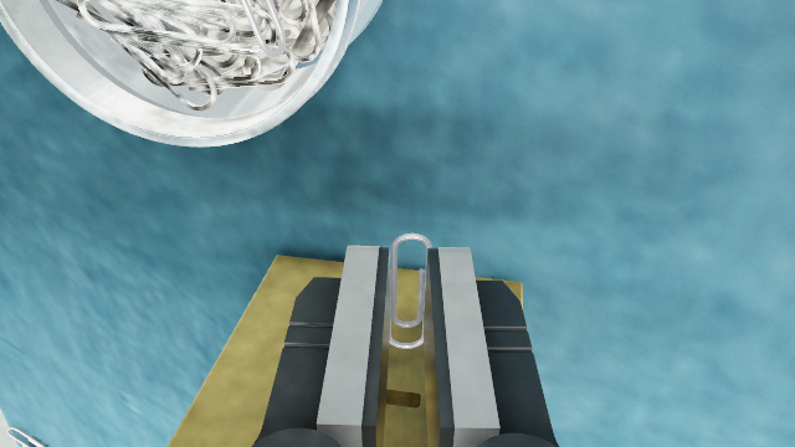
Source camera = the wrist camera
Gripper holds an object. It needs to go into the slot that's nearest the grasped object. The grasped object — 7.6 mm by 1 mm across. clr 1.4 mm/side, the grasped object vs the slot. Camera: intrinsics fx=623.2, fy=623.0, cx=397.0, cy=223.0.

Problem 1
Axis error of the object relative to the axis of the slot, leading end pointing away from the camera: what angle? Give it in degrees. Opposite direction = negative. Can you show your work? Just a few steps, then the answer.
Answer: If it were straight, the object would be seen about 46° from end-on
It's seen about 37° from end-on
Its rear end leans 46 - 37 = 9° toward the camera, so its leading end points away from the camera
Final answer: 9
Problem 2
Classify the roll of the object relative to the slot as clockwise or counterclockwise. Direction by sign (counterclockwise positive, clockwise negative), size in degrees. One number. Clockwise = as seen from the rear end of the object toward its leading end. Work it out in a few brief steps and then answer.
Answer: Across its leading end, its midline runs from [389, 347] to [422, 347]
Matched to the slot, that would run from [390, 345] to [422, 349]
So it's rolled about 9° counterclockwise
Final answer: 9
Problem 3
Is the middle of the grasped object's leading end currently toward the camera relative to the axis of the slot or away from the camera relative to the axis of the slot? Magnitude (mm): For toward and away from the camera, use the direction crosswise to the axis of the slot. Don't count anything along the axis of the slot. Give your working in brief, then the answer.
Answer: Leading end at [406, 347], slot at [394, 397]
Gap along the axis ≈ 11.7 mm
Pushed straight in, it lands at [404, 391]
Its miss has a component of 6.2 px away from the camera
Scale that way ≈ 3.93 px/mm
Offset = 6.2 / 3.93 = 1.6 mm
Final answer: 1.6 mm away
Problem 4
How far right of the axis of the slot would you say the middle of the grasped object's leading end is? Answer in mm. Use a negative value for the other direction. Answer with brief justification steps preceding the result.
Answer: Leading end at [406, 347], slot at [394, 397]
Gap along the axis ≈ 11.7 mm
Pushed straight in, it lands at [404, 391]
Its miss has a component of 9.9 px right
Scale that way ≈ 5.13 px/mm
Offset = 9.9 / 5.13 = 1.9 mm
Final answer: 1.9
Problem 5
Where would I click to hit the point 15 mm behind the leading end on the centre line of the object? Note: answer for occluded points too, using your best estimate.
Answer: [407, 293]
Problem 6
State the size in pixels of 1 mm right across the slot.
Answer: 5.2
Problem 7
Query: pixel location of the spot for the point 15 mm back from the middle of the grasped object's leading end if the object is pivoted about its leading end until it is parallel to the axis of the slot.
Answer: [408, 283]
